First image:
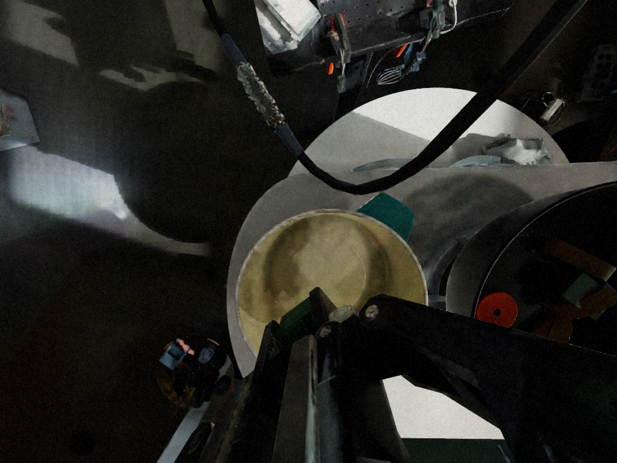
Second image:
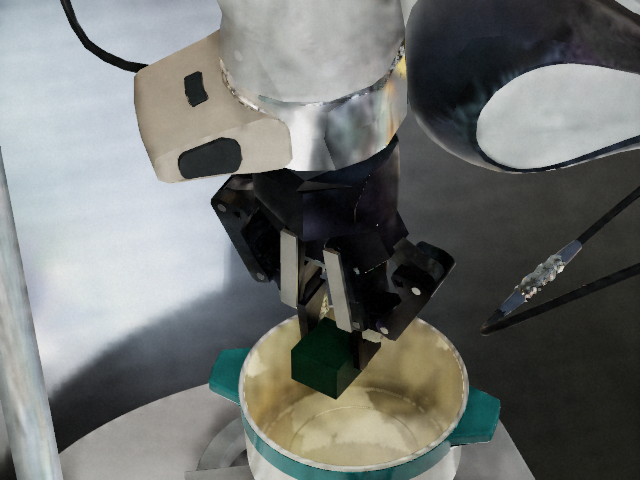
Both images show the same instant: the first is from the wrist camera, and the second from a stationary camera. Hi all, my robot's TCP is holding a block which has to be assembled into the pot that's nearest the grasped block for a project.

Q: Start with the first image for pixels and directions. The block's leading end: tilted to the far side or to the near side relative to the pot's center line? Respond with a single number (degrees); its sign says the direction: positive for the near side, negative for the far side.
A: -1
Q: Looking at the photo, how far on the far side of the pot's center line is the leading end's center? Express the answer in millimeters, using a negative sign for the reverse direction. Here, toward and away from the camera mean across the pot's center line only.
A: 10
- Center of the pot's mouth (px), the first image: (329, 305)
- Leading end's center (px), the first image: (314, 322)
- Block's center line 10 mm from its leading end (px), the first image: (314, 331)
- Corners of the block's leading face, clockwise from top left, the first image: (281, 316), (317, 289), (348, 328), (311, 354)
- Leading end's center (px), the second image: (329, 371)
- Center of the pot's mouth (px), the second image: (353, 382)
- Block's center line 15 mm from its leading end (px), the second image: (329, 352)
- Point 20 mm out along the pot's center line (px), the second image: (353, 356)
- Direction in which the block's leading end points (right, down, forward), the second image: [0.00, 0.74, 0.67]
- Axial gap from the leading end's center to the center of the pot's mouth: 2 mm
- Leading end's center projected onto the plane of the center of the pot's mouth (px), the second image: (329, 375)
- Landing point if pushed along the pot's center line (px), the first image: (314, 320)
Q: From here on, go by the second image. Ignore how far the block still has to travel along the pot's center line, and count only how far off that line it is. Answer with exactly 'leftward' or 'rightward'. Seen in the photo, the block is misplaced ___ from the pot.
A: leftward
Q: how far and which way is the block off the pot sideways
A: 13 mm left
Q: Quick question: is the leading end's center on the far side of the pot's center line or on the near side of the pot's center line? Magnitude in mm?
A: Far side, 6 mm
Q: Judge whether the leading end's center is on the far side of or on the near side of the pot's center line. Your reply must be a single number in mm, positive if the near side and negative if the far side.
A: -6
